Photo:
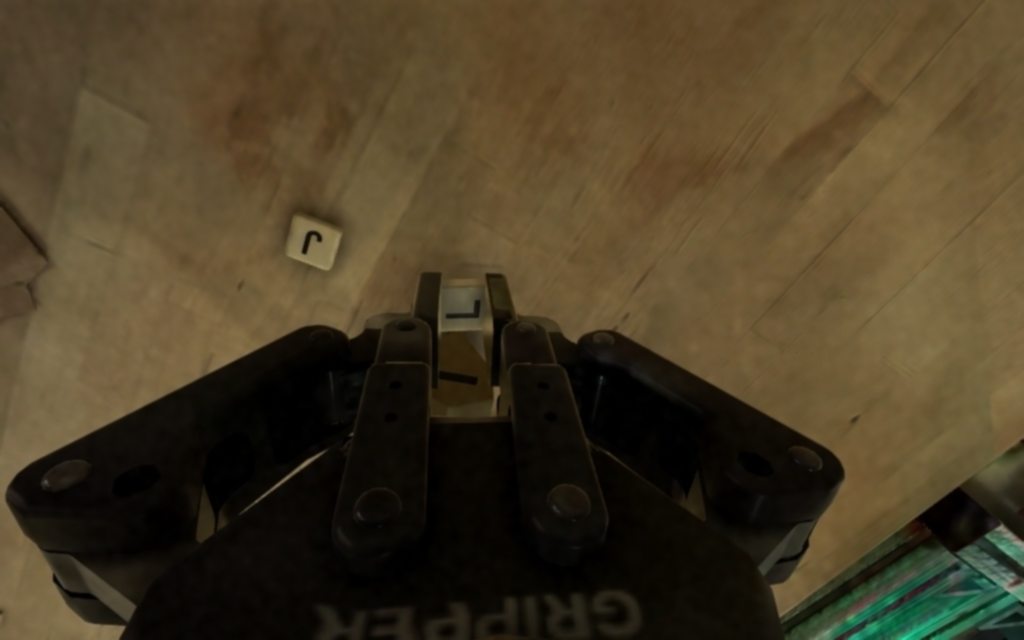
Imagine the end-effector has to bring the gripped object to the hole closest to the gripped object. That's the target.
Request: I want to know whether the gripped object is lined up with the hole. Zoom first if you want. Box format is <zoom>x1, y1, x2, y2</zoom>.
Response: <zoom>340, 200, 560, 420</zoom>
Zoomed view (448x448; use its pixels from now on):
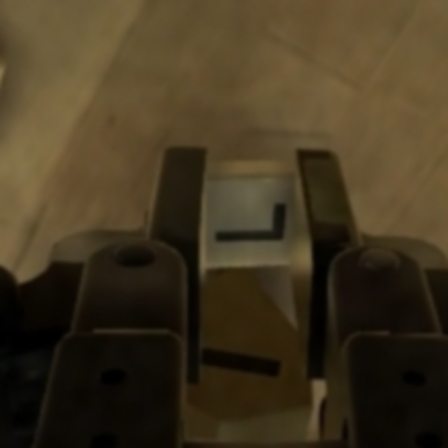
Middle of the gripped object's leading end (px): [249, 260]
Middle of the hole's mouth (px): [227, 360]
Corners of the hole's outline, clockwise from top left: [175, 342], [281, 360], [280, 378], [172, 359]
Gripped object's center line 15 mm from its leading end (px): [251, 188]
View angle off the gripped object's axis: 52.6°
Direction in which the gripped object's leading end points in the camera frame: [-0.09, 0.80, 0.59]
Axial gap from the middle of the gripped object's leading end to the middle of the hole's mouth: 24.0 mm
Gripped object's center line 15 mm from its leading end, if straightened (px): [265, 182]
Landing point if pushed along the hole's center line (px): [225, 374]
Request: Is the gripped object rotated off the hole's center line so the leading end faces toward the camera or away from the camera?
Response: Away
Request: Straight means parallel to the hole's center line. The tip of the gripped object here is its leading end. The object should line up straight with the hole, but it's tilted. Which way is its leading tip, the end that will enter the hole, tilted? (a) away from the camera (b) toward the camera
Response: a
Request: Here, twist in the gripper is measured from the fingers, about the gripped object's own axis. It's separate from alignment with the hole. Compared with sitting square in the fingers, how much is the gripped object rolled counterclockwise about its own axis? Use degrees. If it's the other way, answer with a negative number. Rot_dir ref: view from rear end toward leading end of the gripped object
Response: 6.0
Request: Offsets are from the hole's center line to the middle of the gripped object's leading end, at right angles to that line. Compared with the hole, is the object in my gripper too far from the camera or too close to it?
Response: It's too close to the camera.
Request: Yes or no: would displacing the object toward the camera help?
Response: No
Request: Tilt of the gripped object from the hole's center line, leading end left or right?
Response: Right
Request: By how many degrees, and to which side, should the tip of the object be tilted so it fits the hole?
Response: 7.7° to the left
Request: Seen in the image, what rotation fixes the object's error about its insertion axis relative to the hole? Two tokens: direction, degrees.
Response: clockwise 10.1
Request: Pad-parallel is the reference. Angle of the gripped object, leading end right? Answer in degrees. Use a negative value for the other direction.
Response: 0.0
